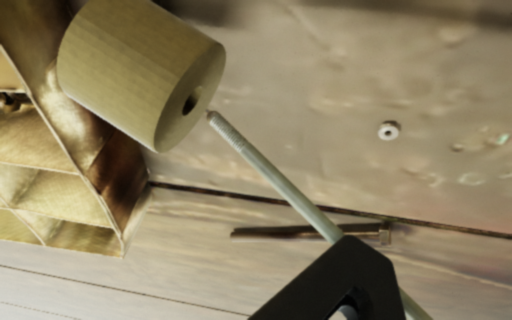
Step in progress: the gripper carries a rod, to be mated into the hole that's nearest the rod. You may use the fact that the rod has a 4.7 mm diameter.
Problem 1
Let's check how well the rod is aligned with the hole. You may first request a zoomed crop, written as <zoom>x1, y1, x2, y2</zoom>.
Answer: <zoom>170, 60, 290, 180</zoom>
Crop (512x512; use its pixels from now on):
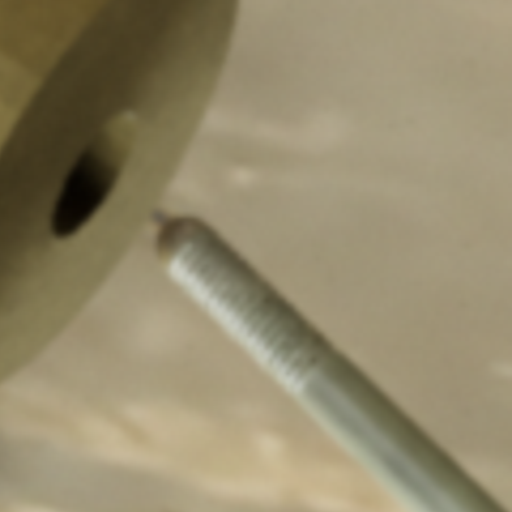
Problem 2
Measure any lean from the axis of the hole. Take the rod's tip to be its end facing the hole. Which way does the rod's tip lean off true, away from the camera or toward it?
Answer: Away
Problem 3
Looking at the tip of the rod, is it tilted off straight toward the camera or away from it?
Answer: Away
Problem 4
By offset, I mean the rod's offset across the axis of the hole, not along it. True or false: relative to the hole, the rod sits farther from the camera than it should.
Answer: True
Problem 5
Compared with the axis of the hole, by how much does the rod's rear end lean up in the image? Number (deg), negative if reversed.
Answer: -11
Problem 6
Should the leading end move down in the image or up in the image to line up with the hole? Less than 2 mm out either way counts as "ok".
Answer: ok
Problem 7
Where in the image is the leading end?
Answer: (168, 229)
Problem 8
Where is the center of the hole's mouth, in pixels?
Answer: (95, 175)
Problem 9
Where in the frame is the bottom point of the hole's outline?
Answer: (56, 238)
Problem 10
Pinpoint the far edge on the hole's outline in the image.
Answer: (113, 187)
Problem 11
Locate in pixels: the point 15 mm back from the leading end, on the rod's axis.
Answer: (310, 368)
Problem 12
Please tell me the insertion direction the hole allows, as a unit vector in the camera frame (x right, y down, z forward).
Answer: [-0.84, -0.53, 0.07]
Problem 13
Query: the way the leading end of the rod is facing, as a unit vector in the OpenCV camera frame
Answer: [-0.70, -0.68, 0.22]
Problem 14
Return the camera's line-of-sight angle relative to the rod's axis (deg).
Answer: 67
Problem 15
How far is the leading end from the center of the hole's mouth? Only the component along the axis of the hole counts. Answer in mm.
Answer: 5.5 mm
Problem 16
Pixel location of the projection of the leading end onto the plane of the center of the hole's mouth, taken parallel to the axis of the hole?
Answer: (105, 189)
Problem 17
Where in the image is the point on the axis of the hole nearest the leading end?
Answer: (159, 216)
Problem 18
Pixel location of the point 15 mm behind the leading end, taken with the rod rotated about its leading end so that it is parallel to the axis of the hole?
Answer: (341, 338)
